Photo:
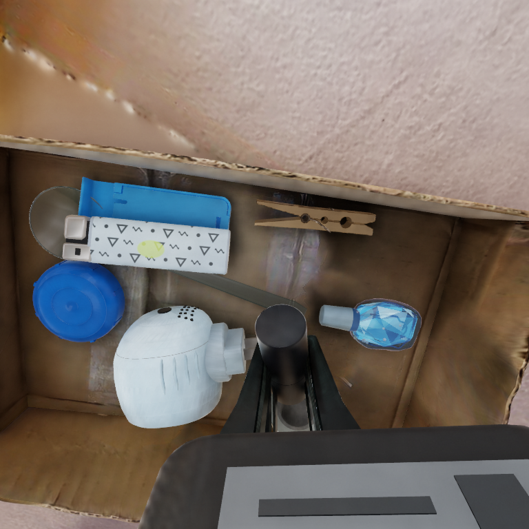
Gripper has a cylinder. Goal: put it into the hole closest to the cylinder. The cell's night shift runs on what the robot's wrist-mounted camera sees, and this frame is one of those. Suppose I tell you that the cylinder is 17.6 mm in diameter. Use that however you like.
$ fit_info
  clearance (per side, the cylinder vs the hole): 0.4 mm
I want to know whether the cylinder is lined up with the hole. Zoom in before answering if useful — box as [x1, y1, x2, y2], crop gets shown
[210, 270, 390, 450]
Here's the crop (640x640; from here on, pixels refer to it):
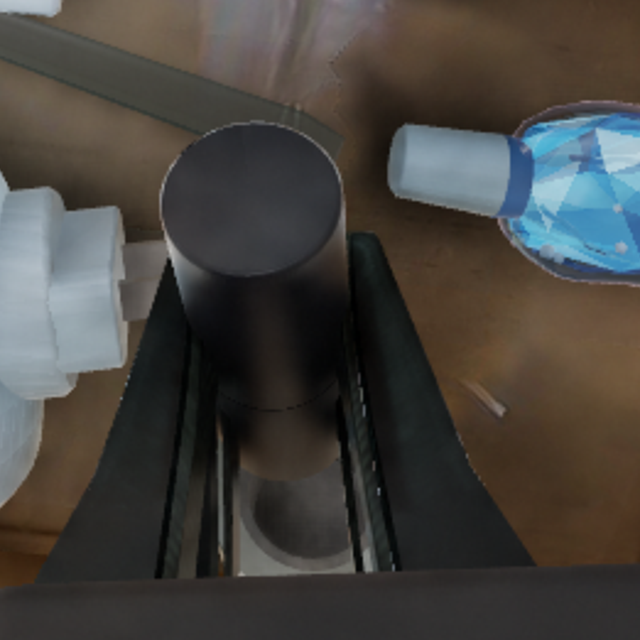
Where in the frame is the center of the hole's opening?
[311, 491]
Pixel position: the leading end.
[284, 412]
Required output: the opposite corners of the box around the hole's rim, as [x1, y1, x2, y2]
[247, 428, 375, 558]
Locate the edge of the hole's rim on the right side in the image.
[374, 483]
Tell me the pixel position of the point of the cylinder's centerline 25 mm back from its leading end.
[269, 320]
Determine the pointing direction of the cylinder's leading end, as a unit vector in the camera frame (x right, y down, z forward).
[0.12, 0.68, 0.73]
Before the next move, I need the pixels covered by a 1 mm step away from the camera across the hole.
7.1
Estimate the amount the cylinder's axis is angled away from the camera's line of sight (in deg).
22.8
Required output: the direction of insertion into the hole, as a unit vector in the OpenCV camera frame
[0.12, 0.68, 0.72]
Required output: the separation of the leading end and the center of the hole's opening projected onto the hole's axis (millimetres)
30.4
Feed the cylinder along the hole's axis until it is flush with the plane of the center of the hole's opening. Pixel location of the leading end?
[297, 499]
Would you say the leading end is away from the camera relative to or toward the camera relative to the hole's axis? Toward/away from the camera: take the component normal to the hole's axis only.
Toward
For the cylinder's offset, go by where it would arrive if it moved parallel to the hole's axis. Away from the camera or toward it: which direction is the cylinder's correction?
Away from the camera.
